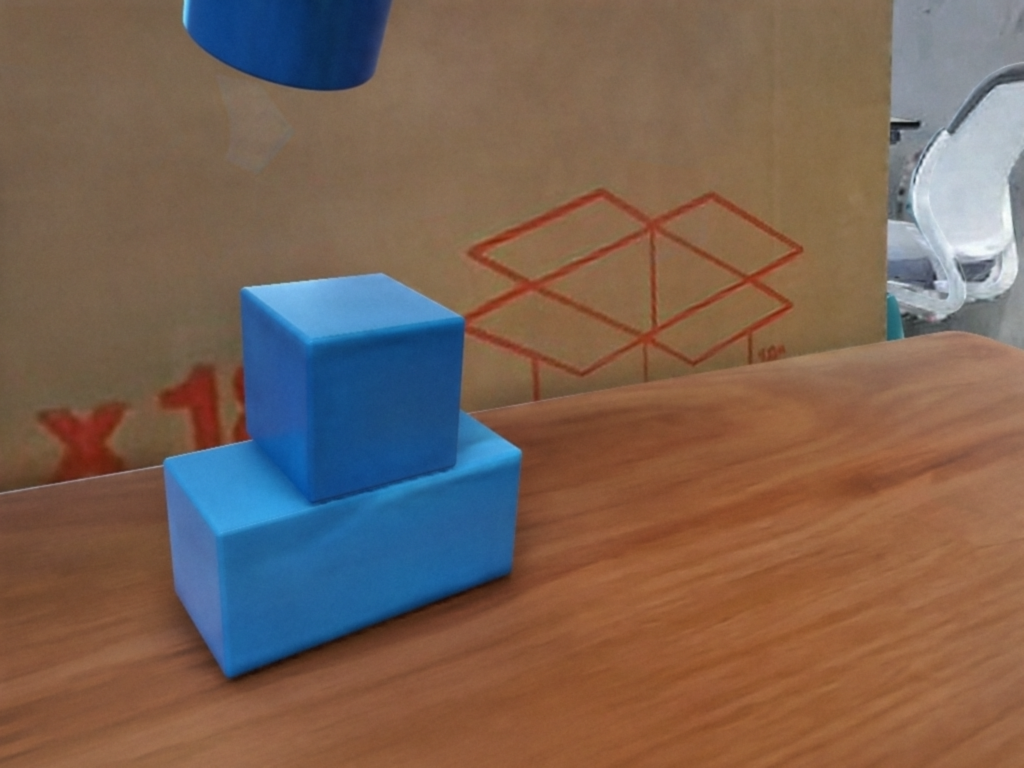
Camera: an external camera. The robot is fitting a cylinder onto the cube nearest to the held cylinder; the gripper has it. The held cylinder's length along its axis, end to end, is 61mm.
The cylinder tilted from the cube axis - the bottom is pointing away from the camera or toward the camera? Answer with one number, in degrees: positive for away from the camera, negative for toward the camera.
21
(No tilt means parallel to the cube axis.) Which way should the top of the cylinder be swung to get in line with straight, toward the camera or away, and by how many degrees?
Away from the camera, 21°
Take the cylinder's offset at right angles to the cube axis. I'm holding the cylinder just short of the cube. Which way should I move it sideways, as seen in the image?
Right.
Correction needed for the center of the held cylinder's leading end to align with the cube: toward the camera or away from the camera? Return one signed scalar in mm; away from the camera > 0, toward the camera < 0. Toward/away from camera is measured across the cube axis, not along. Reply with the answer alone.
-5.9
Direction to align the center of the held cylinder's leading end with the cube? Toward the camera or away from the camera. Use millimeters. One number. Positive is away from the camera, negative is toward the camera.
-5.9
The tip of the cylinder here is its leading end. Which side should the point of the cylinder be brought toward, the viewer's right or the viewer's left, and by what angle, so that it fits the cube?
The viewer's right, 11°
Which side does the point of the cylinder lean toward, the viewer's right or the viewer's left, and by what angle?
The viewer's left, 11°
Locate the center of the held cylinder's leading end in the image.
[282, 44]
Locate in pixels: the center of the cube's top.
[350, 301]
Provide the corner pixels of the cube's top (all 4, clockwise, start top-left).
[236, 286], [383, 271], [468, 317], [307, 341]
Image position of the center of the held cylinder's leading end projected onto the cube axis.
[352, 51]
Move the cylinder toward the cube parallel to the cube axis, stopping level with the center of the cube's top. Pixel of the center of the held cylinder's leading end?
[287, 290]
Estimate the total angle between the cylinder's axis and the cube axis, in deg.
24
